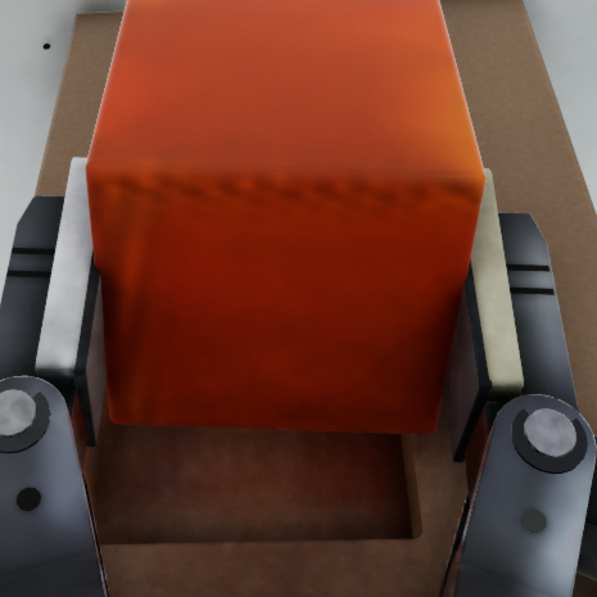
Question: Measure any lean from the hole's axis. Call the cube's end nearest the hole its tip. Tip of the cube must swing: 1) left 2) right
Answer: 2
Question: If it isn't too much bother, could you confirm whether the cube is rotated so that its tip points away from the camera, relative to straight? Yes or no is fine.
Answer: No
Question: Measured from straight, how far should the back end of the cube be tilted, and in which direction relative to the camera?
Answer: 5°, toward the camera
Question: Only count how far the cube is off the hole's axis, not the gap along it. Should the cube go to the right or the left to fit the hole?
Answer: It should go to the left.
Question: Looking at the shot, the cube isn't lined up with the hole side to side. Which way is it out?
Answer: Right
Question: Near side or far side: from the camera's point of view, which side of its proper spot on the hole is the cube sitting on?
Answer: Far side
